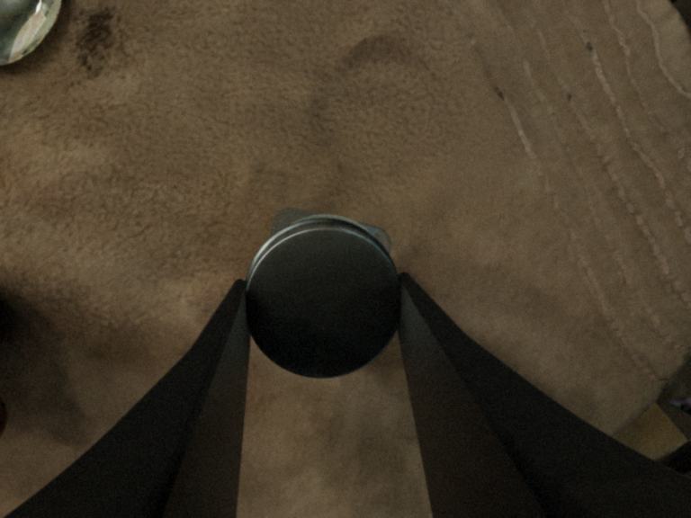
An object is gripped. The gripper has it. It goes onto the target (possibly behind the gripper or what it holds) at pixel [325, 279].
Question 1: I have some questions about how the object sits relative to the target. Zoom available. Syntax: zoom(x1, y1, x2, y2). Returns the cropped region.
zoom(160, 150, 480, 470)
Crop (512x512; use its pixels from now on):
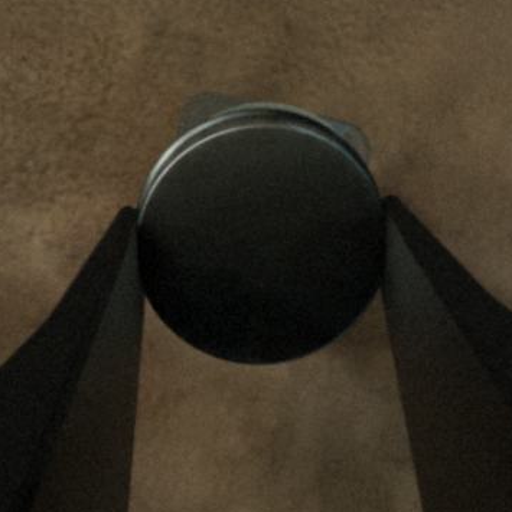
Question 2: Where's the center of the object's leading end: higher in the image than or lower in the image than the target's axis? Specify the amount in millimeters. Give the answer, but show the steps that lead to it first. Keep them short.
Leading end at [260, 230], target at [265, 207]
Gap along the axis ≈ 4.7 mm
Pushed straight on, it lands at [259, 228]
Its miss has a component of 21.5 px down in the image
Scale that way ≈ 5.46 px/mm
Offset = 21.5 / 5.46 = 3.9 mm
Answer: Lower, 3.9 mm
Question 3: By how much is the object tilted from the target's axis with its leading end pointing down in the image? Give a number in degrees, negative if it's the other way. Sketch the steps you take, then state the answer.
Leading end at [260, 230]
10 mm back along its center line: [263, 248]
If it were straight, that would be at [262, 235]
The difference has a component of 12.3 px down in the image
At about 6.08 px/mm, that's 12.3 / 6.08 = 2.0 mm
Its tail end leans asin(2.0 / 10) = 12° that way, so its leading end points up in the image
Answer: -12
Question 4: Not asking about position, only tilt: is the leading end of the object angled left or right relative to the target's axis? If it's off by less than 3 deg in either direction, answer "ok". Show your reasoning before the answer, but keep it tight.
Leading end at [260, 230]
10 mm back along its center line: [263, 248]
If it were straight, that would be at [262, 235]
The difference has a component of 0.3 px right
At about 6.1 px/mm, that's 0.3 / 6.1 = 0.0 mm
Its tail end leans asin(0.0 / 10) = 0° that way
Answer: ok
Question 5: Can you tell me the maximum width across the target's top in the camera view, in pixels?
212 px
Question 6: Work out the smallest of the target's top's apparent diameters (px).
209 px
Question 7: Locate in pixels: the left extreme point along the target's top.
[157, 207]
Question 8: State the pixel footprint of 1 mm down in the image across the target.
5.5
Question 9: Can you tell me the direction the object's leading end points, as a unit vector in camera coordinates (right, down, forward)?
[-0.08, -0.21, 0.97]
